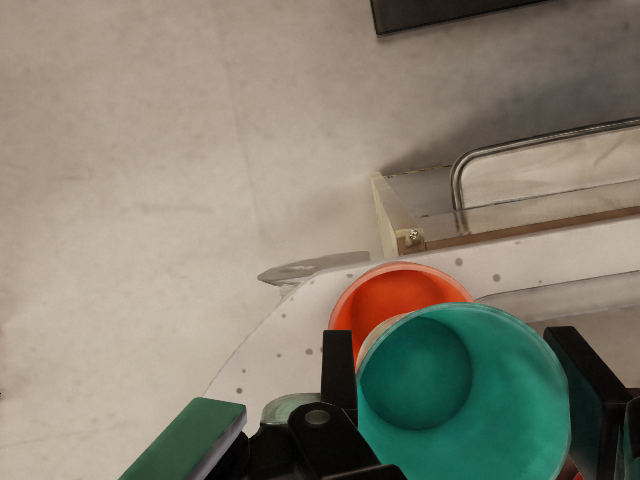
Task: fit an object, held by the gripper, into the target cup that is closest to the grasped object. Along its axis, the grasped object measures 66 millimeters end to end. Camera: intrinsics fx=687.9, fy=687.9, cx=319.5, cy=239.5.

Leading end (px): [414, 372]
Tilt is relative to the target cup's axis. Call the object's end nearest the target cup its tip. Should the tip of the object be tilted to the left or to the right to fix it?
The tip should be tilted to the right.
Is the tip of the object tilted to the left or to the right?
The tip is tilted to the left.
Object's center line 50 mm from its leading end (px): [446, 400]
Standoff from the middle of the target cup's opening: 41.0 mm
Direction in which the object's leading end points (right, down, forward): [-0.02, 0.05, 1.00]
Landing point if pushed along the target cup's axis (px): [404, 334]
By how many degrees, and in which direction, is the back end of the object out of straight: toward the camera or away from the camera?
11°, toward the camera
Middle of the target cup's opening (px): [405, 341]
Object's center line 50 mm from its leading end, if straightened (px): [432, 443]
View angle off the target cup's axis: 18°
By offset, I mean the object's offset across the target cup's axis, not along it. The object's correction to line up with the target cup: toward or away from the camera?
Away
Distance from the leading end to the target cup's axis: 2.8 mm
